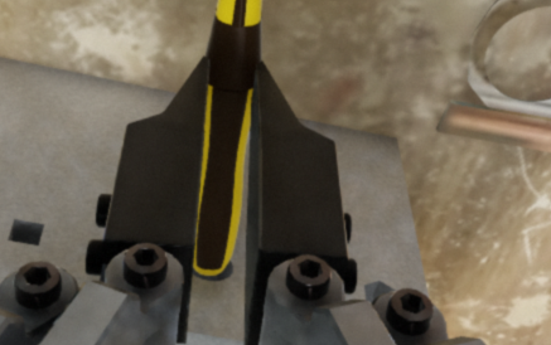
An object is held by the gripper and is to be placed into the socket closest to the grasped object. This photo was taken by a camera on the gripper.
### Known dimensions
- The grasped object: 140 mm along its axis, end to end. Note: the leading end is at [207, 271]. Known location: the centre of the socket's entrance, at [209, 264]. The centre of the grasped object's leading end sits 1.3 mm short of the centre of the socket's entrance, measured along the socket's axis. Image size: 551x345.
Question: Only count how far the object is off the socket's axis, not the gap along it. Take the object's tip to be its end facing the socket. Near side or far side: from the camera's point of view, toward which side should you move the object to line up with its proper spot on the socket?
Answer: Far side
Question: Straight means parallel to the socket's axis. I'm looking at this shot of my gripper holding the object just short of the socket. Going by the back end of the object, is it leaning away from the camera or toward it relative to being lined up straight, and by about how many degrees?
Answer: Toward the camera, 9.0°
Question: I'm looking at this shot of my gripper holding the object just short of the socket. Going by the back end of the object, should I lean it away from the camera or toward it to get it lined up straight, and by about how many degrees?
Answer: Away from the camera, 9.0°
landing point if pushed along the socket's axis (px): [206, 274]
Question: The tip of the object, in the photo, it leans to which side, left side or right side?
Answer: right
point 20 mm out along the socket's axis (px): [227, 206]
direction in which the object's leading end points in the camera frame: [-0.11, 0.73, 0.68]
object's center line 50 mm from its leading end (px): [225, 127]
